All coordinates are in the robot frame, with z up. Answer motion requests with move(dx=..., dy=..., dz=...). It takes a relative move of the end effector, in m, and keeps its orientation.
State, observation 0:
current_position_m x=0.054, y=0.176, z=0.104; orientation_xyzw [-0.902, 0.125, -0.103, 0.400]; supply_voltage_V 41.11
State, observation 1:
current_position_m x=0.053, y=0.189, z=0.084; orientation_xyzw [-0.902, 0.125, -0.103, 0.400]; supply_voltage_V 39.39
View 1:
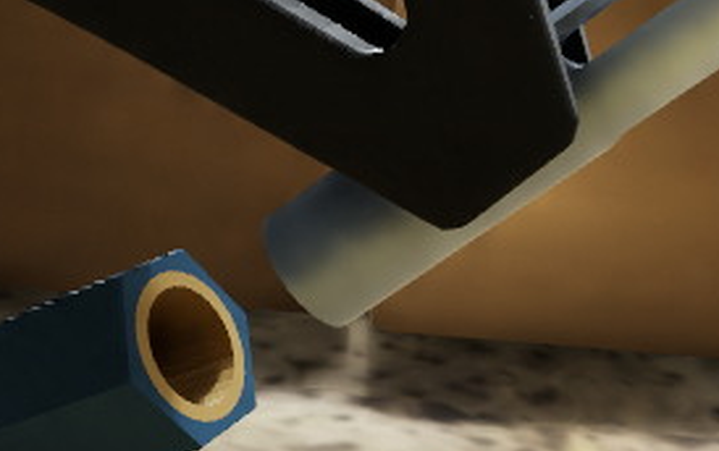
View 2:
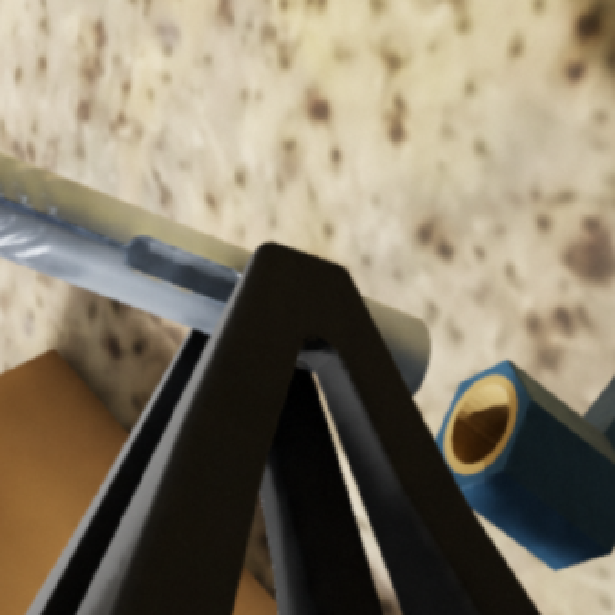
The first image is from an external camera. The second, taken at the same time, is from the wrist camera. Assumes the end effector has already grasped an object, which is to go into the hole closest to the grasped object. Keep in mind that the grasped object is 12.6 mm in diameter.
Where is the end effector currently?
x=0.053, y=0.189, z=0.084
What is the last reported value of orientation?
[-0.902, 0.125, -0.103, 0.400]
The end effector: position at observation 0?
x=0.054, y=0.176, z=0.104
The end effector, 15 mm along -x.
move(dx=-0.015, dy=0.000, dz=0.000)
